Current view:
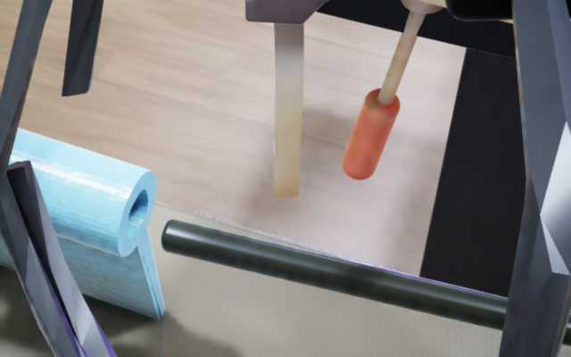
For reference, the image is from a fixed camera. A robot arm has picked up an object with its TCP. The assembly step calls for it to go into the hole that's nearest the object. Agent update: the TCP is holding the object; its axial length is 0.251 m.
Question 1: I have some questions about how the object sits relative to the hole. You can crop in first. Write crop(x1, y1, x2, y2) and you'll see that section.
crop(90, 150, 280, 340)
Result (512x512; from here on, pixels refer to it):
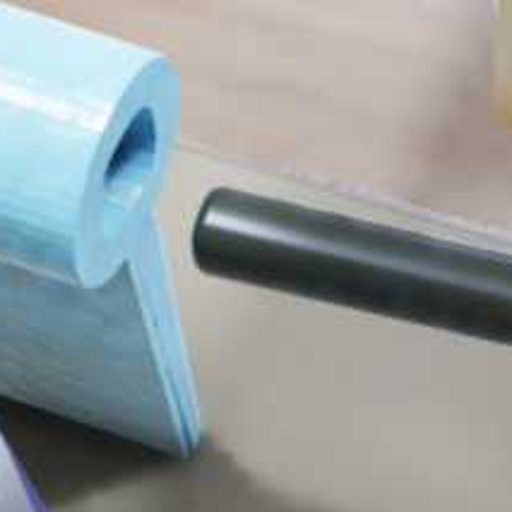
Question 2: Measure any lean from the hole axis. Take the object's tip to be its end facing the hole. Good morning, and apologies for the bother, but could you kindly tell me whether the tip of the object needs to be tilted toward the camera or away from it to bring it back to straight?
Away
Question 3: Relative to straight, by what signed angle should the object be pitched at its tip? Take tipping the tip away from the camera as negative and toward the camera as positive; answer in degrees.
-3°
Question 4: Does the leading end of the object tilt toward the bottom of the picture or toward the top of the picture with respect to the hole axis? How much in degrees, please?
5° down
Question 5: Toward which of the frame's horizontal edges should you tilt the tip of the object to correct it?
Toward the top edge
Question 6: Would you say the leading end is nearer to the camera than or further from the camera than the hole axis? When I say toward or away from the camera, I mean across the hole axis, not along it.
Further
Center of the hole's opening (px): (127, 172)
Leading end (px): (199, 226)
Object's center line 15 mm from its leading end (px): (353, 263)
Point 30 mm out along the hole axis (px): (427, 271)
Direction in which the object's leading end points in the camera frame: [-0.97, -0.22, 0.14]
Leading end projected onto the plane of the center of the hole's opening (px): (129, 203)
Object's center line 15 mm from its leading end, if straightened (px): (347, 275)
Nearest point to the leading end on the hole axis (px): (198, 195)
